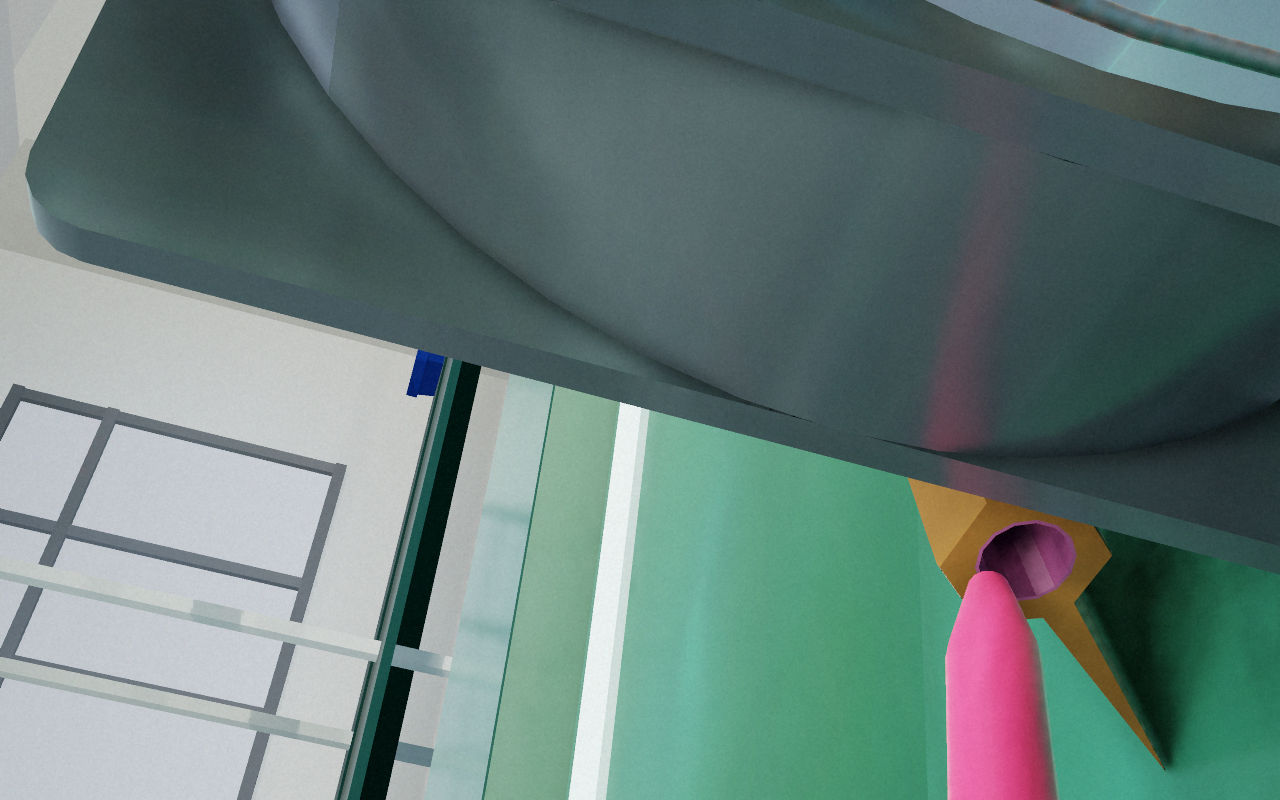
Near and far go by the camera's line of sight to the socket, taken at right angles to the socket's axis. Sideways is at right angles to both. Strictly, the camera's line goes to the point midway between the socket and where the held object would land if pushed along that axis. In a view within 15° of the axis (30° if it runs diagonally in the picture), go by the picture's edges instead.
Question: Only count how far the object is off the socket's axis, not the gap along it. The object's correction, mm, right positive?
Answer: 4.3 mm
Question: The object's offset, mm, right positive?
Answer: -4.3 mm
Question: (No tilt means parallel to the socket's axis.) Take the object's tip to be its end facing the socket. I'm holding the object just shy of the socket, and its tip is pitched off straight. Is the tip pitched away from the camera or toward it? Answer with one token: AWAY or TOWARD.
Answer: AWAY
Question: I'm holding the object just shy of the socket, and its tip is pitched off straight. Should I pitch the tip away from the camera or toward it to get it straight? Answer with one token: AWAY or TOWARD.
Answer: TOWARD
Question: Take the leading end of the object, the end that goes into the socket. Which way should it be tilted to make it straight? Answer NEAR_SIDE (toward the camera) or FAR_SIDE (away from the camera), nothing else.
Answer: NEAR_SIDE
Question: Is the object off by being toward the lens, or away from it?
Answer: Toward the lens, 2.9 mm.
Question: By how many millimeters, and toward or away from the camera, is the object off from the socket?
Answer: 2.9 mm toward the camera.
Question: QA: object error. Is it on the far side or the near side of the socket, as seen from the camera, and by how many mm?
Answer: Near side, 2.9 mm
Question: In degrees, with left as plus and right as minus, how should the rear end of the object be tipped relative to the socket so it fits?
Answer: -9°
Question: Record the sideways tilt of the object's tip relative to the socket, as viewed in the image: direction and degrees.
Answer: Right, 9°
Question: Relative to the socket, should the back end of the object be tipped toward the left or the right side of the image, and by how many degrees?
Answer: Toward the right side, 9 degrees
